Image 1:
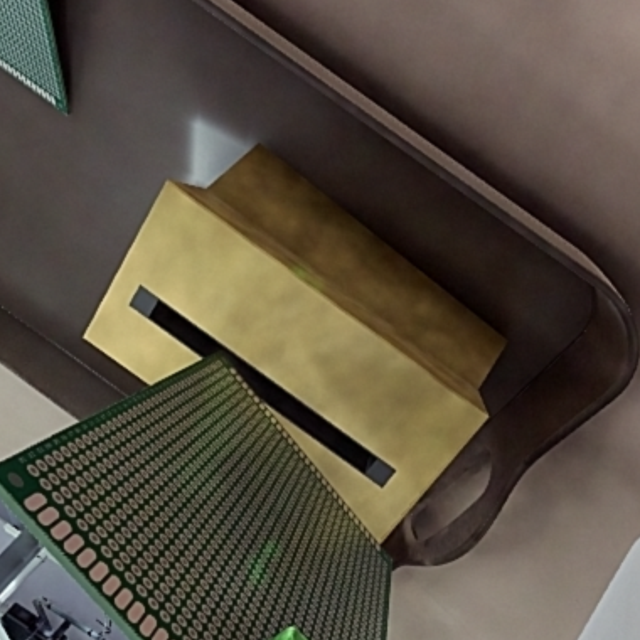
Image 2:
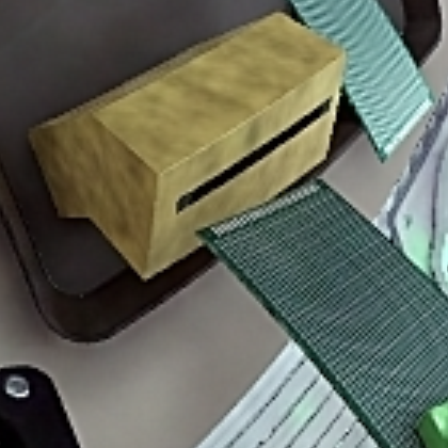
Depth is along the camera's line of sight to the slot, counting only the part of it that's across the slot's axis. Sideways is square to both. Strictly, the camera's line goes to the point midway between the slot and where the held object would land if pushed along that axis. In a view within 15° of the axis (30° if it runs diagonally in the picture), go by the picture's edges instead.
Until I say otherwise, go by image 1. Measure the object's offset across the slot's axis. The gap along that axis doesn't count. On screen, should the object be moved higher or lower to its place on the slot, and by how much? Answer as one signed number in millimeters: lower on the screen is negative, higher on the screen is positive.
+16.0 mm
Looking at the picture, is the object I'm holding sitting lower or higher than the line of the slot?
lower
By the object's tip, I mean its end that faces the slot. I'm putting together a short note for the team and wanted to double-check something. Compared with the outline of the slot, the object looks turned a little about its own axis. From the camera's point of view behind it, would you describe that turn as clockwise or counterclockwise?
Clockwise
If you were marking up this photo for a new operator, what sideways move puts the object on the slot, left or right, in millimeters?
Left, 17.4 mm
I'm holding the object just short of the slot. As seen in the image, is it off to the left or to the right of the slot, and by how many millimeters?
To the right, 17.4 mm
